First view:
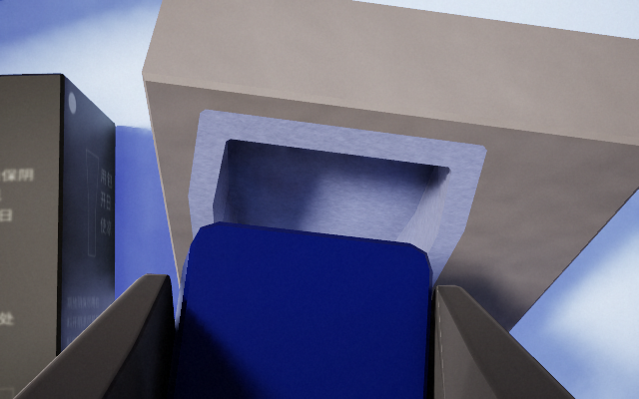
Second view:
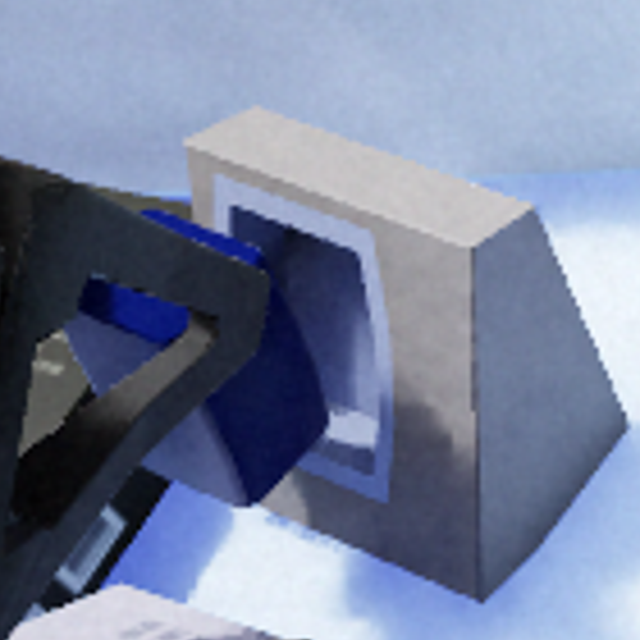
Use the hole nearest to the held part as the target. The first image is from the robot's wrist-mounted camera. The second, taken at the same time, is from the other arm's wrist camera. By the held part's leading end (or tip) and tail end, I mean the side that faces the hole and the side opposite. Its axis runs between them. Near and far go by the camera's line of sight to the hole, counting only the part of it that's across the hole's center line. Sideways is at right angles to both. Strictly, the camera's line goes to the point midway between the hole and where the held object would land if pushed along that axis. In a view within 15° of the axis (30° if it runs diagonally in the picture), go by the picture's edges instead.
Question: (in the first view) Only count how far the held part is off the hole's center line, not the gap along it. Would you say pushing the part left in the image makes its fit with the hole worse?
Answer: Yes

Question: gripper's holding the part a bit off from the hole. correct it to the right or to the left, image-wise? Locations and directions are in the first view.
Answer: to the right

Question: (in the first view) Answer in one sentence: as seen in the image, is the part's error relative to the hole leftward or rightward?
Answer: Its error is leftward.

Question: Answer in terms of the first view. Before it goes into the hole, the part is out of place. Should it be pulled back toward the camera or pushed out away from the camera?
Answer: Pushed out

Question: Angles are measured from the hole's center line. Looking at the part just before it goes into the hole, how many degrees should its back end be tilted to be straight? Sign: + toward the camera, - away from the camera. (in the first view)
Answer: +16°

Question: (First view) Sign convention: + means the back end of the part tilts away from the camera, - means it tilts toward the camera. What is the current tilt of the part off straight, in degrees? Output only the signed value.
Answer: +16

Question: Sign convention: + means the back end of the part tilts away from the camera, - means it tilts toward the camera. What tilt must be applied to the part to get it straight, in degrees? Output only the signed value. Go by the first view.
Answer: -16
